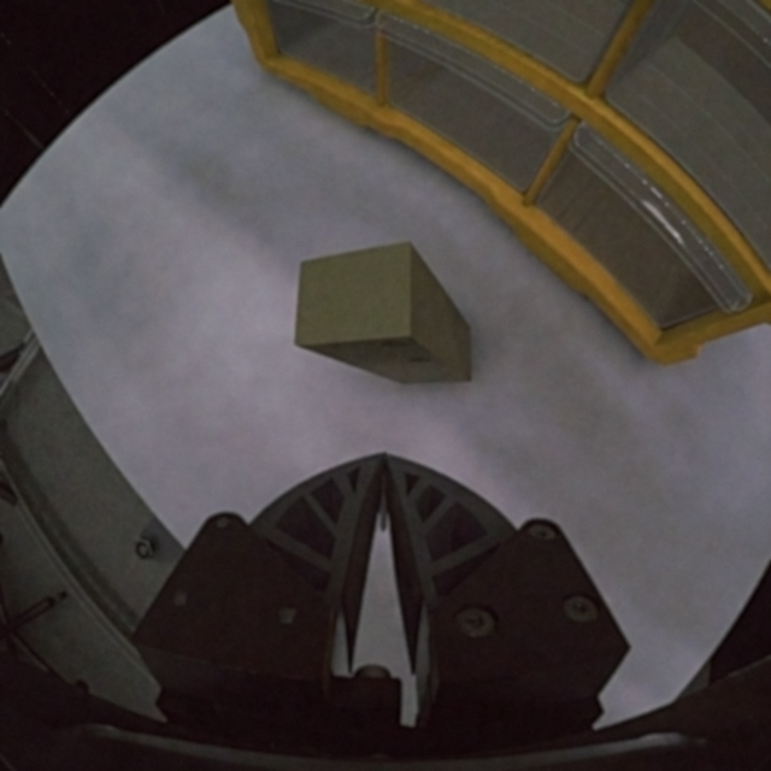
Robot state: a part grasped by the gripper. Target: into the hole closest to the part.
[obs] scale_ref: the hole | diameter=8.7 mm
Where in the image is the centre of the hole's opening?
[394, 344]
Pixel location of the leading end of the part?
[384, 455]
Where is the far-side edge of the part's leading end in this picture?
[384, 455]
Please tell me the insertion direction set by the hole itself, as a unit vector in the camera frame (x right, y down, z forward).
[0.02, -0.99, 0.12]
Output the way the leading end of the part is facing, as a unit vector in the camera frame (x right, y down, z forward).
[0.02, -0.99, 0.12]
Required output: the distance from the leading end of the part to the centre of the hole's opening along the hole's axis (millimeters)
35 mm
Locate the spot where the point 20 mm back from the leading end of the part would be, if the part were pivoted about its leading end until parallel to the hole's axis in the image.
[383, 517]
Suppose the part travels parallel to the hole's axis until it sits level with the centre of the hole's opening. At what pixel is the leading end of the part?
[386, 346]
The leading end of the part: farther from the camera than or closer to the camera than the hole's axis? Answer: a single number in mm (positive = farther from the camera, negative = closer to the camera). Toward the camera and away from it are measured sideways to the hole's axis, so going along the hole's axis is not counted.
2
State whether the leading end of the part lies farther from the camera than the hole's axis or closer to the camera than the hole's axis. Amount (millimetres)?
farther, 2 mm
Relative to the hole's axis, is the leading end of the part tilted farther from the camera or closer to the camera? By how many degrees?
0°
